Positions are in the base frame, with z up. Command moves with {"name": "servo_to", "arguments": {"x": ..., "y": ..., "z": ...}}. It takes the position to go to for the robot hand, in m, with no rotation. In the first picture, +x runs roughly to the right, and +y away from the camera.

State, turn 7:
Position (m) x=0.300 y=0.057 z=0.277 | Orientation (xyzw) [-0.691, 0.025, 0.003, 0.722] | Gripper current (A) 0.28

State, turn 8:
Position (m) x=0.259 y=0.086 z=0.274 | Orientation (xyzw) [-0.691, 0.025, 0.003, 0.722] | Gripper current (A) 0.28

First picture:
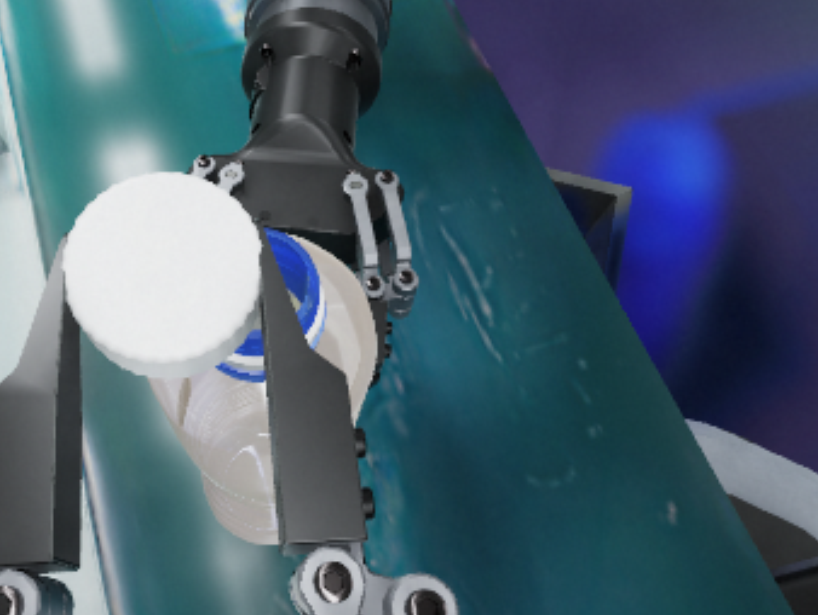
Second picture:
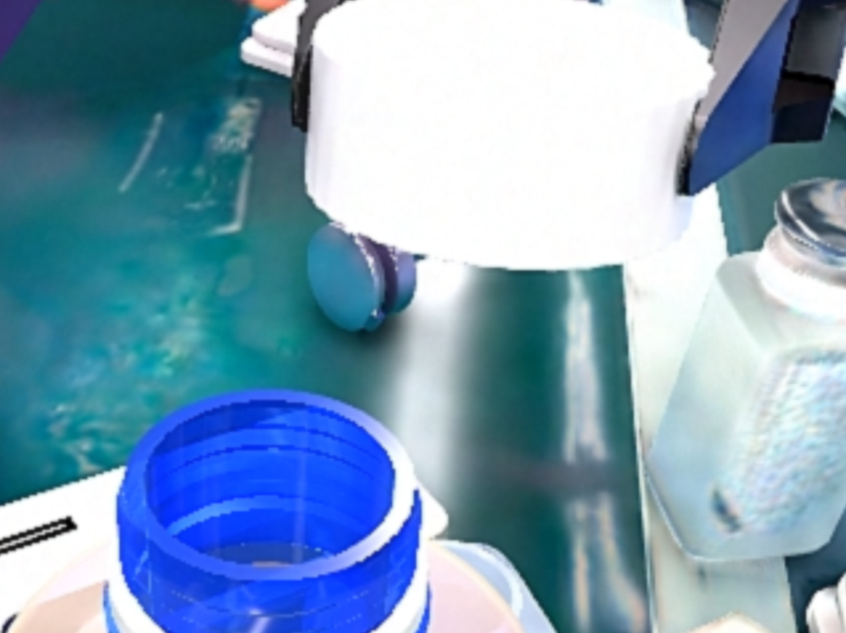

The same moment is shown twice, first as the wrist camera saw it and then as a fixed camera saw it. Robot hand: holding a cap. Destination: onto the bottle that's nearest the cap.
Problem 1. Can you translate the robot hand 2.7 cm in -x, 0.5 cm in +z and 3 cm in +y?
{"name": "servo_to", "arguments": {"x": 0.232, "y": 0.116, "z": 0.279}}

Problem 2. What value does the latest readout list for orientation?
[-0.691, 0.025, 0.003, 0.722]

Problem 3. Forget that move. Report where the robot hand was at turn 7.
x=0.300 y=0.057 z=0.277
